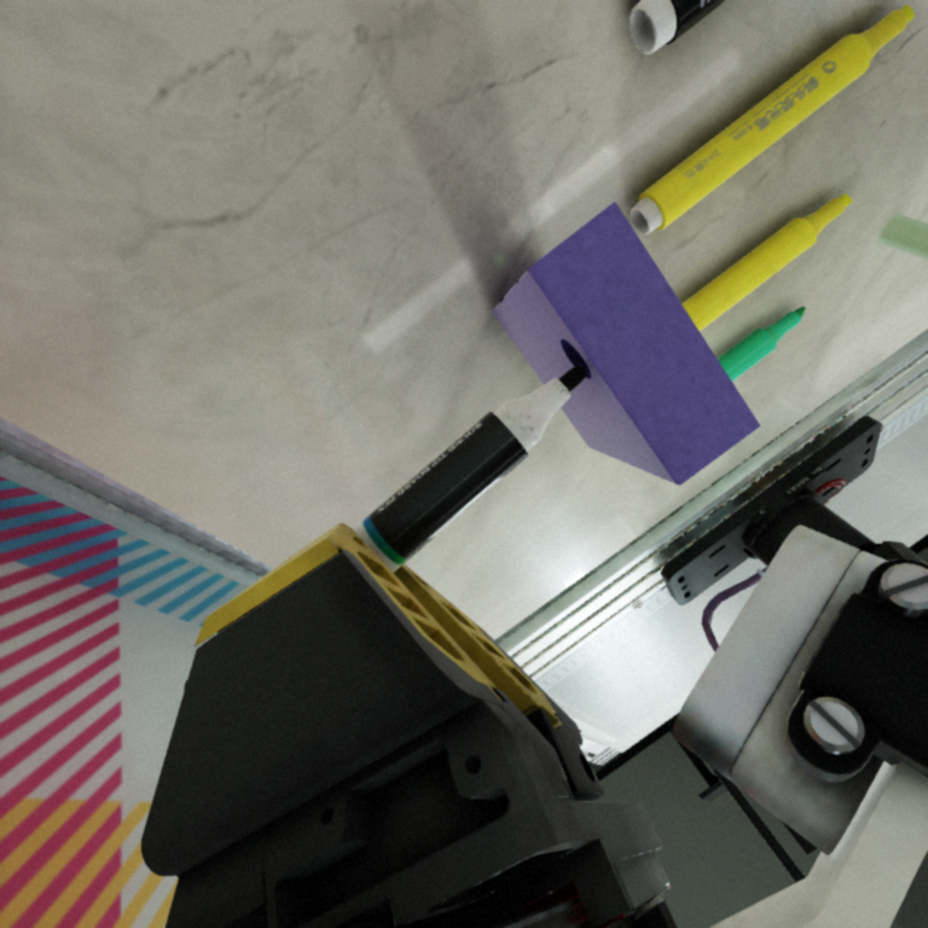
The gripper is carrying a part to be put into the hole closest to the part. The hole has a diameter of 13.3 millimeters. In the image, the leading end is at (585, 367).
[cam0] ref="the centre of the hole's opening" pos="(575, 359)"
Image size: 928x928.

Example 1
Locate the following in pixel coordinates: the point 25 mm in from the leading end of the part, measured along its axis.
(512, 430)

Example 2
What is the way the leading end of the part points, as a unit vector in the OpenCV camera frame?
[0.76, -0.65, -0.03]

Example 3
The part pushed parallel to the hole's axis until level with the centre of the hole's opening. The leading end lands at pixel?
(588, 365)

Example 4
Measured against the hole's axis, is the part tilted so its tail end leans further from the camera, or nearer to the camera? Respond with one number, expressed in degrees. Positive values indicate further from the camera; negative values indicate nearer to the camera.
-1

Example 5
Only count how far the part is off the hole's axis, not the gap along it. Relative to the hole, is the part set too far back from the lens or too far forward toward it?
Too far forward toward the lens, 6.9 mm.

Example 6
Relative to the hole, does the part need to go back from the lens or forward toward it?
Back from the lens, 6.9 mm.

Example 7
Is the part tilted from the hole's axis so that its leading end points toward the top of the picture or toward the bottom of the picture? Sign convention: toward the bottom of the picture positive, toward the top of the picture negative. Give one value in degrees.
-4

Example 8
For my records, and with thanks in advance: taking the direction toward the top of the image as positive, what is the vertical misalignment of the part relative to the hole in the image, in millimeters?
-3.3 mm
